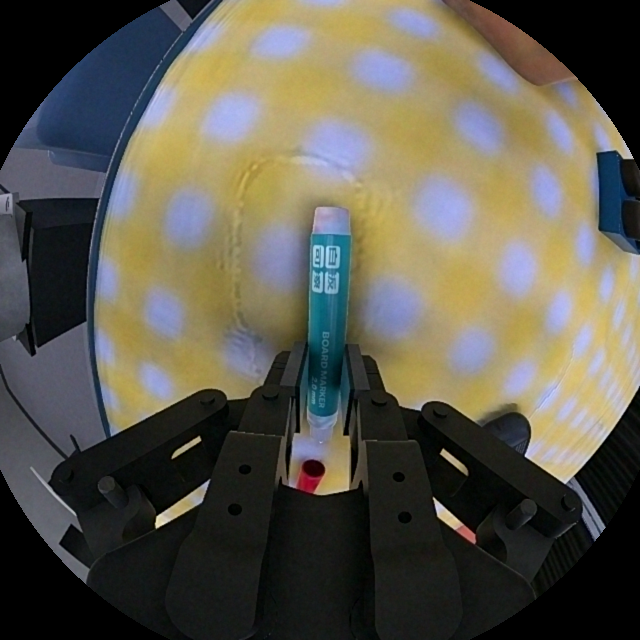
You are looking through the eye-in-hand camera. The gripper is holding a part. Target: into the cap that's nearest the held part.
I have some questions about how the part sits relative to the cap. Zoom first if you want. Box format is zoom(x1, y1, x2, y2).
zoom(240, 390, 380, 530)
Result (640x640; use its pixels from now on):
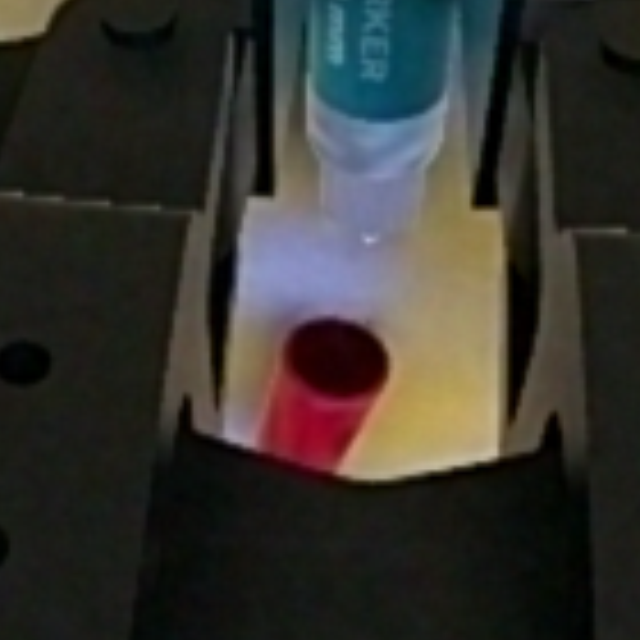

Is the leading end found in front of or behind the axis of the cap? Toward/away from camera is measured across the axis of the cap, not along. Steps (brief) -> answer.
Leading end at [368, 237], cap at [337, 358]
Gap along the axis ≈ 31.6 mm
Pushed straight in, it lands at [319, 370]
Its miss has a component of 16.7 px toward the viewer
Scale that way ≈ 5.33 px/mm
Offset = 16.7 / 5.33 = 3.1 mm
Final answer: in front

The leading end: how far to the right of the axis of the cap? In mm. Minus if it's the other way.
-1.8

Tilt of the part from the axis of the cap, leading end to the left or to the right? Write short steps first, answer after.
Leading end at [368, 237]
30 mm back along its center line: [379, 59]
If it were straight, that would be at [429, 64]
The difference has a component of 49.4 px to the left
At about 9.11 px/mm, that's 49.4 / 9.11 = 5.4 mm
Its rear end leans asin(5.4 / 30) = 10° that way, so its leading end points to the right
Final answer: right

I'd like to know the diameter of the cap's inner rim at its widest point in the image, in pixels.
94

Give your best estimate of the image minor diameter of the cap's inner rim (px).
72

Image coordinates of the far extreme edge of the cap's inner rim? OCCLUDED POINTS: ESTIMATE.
[349, 325]

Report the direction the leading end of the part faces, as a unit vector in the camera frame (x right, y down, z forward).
[-0.04, 0.94, 0.34]
